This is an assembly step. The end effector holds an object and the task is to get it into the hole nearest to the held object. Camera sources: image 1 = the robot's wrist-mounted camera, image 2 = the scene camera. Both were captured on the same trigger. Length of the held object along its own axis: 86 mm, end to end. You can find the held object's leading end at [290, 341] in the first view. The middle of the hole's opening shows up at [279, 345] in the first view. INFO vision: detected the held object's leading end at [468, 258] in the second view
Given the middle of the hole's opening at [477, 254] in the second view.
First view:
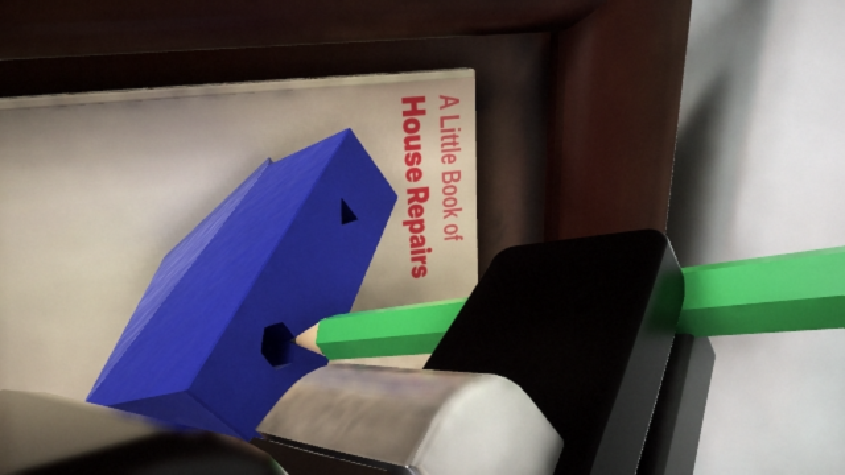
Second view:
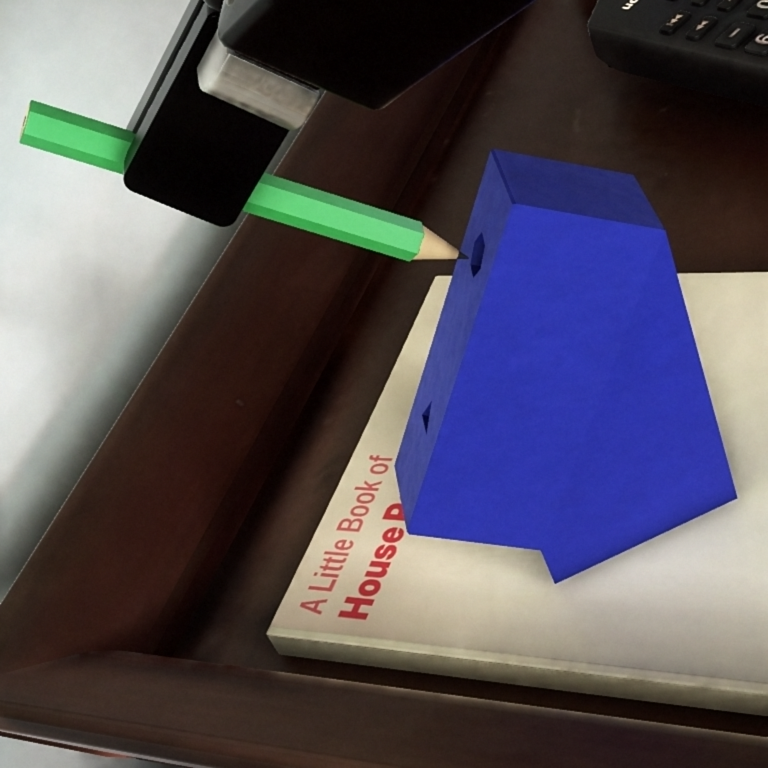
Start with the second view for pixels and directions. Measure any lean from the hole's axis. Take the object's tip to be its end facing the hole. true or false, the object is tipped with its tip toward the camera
false
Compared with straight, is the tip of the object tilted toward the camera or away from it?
The tip is tilted 6° away from the camera.
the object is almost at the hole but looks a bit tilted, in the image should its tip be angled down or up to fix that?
its tip should be angled up.
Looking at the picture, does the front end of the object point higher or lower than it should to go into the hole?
lower
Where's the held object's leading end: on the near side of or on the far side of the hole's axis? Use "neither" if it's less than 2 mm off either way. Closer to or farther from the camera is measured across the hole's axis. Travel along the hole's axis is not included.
neither
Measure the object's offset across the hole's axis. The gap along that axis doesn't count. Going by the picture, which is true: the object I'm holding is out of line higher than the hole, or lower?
lower
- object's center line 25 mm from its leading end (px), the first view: [392, 331]
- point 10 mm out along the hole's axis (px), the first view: [320, 336]
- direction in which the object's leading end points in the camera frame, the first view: [-0.77, 0.18, 0.61]
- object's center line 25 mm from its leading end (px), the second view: [349, 221]
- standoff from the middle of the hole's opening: 0.001 m
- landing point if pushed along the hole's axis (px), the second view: [474, 259]
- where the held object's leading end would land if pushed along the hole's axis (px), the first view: [285, 342]
